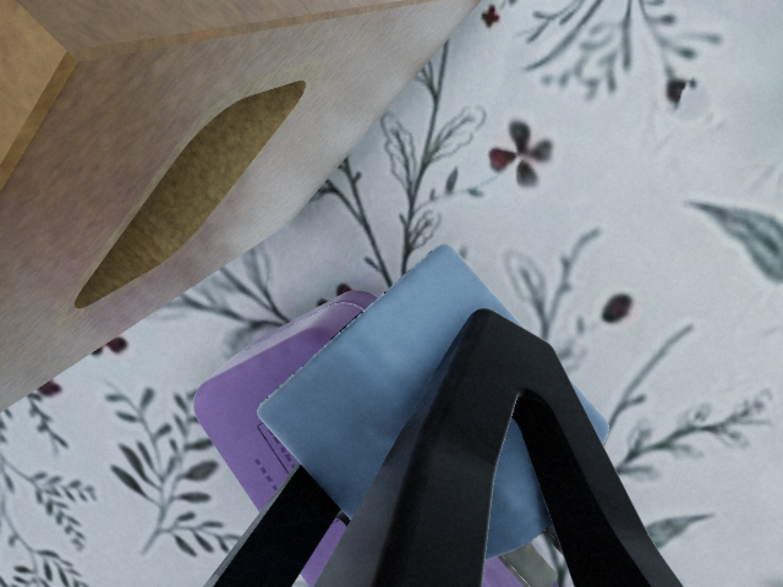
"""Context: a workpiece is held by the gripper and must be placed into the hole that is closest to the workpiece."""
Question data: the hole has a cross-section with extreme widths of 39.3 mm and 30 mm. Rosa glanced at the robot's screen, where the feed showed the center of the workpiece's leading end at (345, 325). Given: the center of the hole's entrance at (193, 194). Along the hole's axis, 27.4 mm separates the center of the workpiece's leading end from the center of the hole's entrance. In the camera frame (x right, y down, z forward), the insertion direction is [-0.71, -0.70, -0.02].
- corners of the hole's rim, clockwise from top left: (213, 107), (321, 73), (179, 253), (56, 324)
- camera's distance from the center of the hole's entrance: 11.8 cm
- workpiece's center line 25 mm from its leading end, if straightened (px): (457, 434)
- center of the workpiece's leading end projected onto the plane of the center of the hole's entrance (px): (222, 204)
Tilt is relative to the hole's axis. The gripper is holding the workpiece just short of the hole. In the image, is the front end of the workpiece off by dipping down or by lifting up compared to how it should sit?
up
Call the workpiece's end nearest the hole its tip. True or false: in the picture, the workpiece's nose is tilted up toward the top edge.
True
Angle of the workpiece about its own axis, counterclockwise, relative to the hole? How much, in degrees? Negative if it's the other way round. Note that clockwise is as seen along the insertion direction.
19
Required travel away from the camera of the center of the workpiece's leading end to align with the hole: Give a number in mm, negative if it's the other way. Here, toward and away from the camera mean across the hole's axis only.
-19
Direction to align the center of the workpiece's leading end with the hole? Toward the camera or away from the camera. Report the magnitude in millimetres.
19 mm toward
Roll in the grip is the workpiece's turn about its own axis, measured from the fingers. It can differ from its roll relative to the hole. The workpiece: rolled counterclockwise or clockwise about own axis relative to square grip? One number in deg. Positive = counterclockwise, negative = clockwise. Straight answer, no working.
7
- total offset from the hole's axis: 19 mm
